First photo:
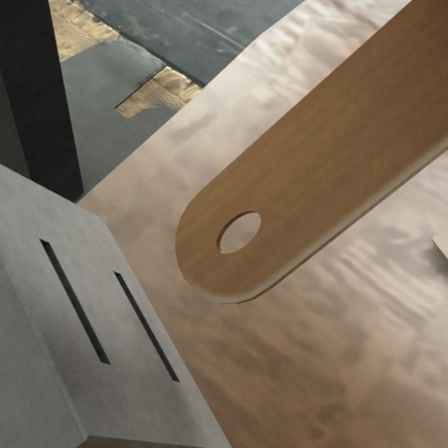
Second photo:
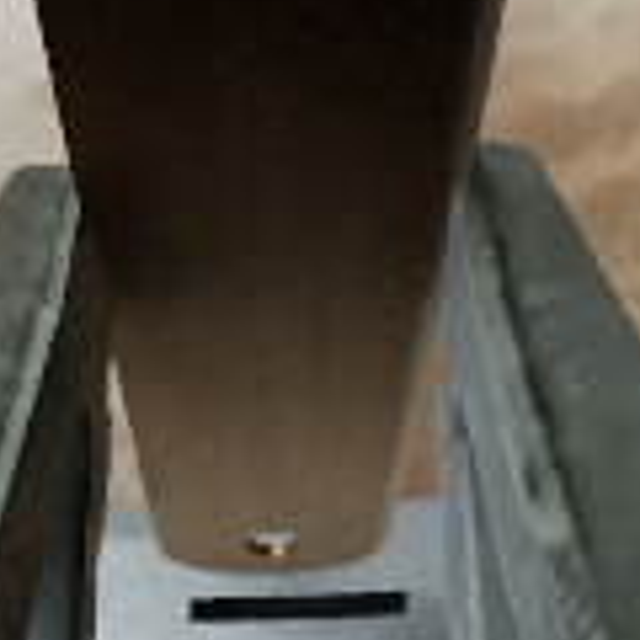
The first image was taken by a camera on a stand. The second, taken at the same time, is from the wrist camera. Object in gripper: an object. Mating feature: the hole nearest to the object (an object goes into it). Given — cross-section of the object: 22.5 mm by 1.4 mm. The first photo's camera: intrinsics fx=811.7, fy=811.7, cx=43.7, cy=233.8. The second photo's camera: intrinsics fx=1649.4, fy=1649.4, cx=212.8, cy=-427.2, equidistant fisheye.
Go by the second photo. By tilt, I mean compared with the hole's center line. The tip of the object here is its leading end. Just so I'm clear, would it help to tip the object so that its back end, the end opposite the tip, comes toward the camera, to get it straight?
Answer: No
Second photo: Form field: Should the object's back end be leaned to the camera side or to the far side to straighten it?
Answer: The back end should be leaned 7.6° to the far side.
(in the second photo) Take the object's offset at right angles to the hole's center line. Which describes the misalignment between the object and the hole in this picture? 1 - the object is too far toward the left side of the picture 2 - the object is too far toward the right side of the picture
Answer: 1
